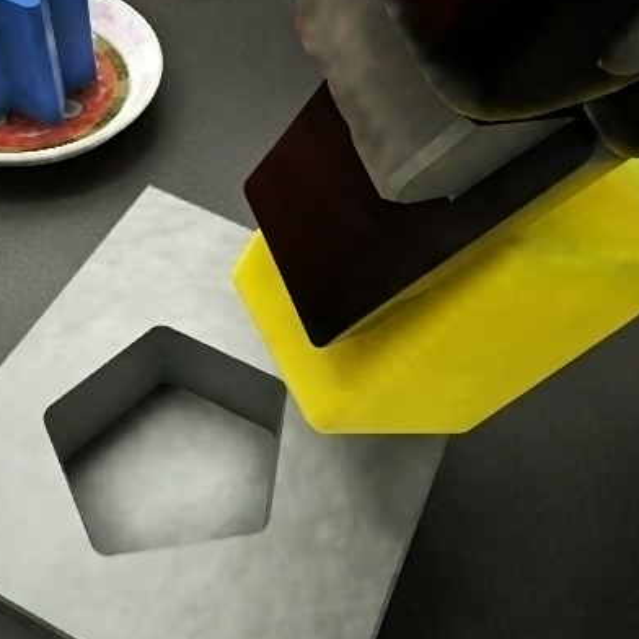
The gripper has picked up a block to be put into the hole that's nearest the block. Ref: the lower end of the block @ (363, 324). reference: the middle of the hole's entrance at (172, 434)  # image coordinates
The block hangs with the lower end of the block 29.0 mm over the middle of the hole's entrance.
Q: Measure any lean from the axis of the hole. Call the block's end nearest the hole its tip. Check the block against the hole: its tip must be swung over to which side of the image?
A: Right
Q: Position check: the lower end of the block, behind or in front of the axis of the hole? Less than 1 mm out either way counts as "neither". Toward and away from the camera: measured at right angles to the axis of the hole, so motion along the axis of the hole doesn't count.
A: behind
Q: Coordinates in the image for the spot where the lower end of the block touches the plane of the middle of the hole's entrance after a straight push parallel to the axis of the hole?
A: (331, 409)
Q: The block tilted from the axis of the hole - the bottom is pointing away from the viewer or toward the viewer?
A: toward
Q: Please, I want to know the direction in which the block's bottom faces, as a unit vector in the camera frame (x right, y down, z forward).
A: [-0.38, 0.53, 0.75]
